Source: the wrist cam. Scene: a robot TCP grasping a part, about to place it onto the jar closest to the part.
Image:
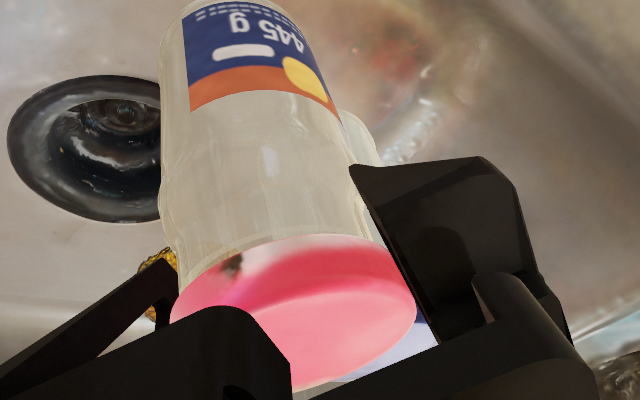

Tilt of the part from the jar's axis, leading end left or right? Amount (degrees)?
1° left

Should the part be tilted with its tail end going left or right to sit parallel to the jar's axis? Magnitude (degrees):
1° left

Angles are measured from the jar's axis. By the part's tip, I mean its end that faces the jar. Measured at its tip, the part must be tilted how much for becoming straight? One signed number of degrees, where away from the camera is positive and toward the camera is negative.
-3°

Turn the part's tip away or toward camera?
toward

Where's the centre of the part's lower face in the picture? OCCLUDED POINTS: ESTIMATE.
(288, 303)

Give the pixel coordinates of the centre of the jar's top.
(283, 286)

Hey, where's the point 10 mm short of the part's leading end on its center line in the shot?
(295, 332)

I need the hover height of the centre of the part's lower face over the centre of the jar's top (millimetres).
6.1

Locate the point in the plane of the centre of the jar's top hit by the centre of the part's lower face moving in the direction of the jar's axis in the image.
(284, 286)
